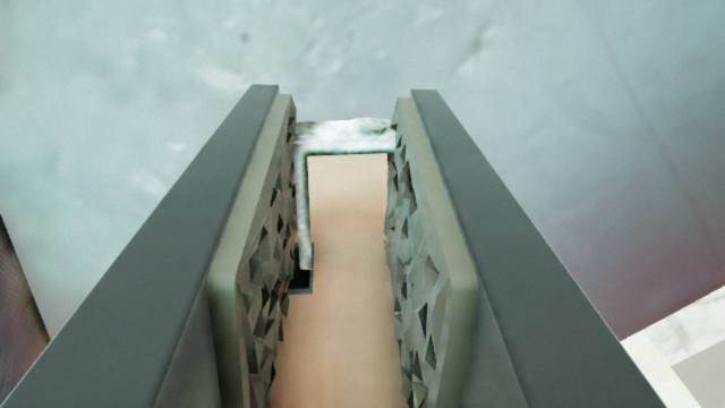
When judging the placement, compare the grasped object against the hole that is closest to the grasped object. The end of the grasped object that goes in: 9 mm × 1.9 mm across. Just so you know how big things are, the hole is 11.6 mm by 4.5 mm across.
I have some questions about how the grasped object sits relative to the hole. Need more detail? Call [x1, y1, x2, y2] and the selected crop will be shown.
[190, 70, 450, 330]
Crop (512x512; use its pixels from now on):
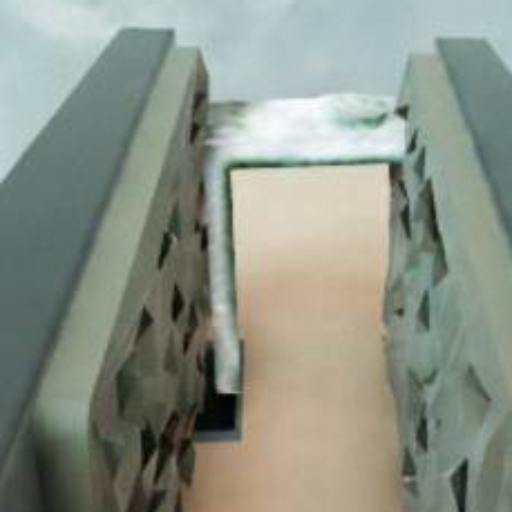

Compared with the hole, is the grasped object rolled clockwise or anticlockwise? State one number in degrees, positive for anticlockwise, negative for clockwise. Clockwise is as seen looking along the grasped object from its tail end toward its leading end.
+3

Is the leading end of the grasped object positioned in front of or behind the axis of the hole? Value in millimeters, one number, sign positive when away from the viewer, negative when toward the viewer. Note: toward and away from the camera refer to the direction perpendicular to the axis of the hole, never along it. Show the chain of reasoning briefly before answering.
Leading end at (228, 371), hole at (209, 387)
Gap along the axis ≈ 1.4 mm
Pushed straight in, it lands at (228, 385)
Its miss has a component of 0.7 px away from the viewer
Scale that way ≈ 7.02 px/mm
Offset = 0.7 / 7.02 = 0.1 mm
=> +0.1

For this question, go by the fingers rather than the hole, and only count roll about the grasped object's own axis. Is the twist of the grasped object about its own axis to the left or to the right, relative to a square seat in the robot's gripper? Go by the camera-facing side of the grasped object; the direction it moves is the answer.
Right

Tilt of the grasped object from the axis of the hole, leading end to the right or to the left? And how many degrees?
0°

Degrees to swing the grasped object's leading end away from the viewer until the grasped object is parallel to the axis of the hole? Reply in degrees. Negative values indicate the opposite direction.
0

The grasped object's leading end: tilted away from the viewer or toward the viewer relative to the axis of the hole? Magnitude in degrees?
0°

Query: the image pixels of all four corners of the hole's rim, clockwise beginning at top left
(187, 349), (238, 348), (235, 430), (177, 432)

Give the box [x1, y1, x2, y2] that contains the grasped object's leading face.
[215, 341, 241, 405]

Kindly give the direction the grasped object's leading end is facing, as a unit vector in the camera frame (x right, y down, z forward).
[-0.01, 0.88, 0.48]
